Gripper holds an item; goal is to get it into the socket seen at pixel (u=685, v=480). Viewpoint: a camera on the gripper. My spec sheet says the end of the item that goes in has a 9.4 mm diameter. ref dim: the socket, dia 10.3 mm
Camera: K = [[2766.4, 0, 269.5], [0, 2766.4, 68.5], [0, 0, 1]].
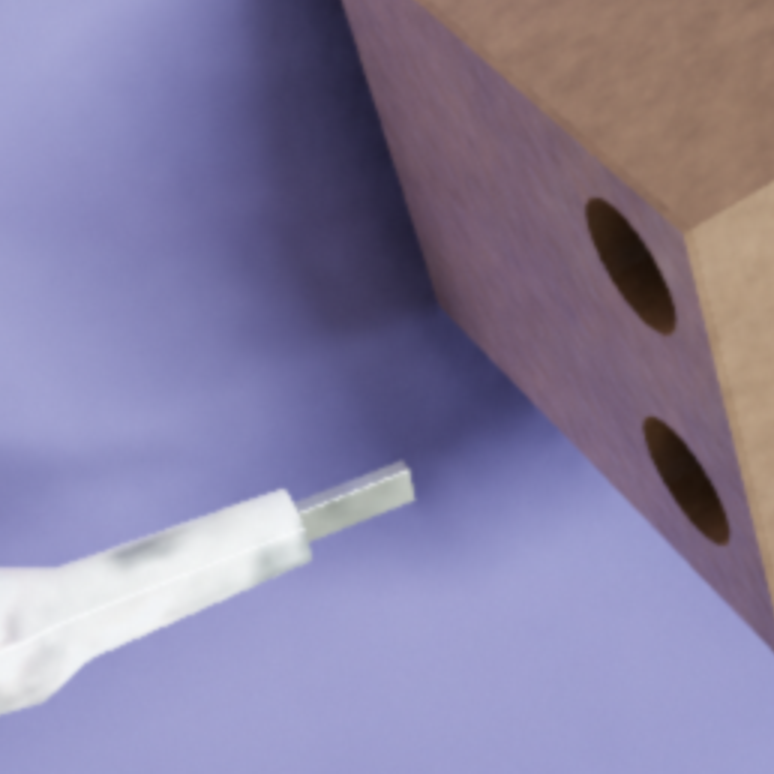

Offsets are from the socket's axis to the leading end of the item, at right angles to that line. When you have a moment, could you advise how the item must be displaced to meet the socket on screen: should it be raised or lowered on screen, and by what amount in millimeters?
Lowered, 9.7 mm

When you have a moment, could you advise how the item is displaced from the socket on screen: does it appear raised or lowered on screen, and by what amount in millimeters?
Raised, 9.7 mm

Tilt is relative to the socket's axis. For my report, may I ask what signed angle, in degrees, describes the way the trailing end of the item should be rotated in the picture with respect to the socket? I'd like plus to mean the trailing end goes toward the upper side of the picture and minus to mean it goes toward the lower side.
-9°

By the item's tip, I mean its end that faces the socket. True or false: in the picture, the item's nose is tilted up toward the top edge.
False
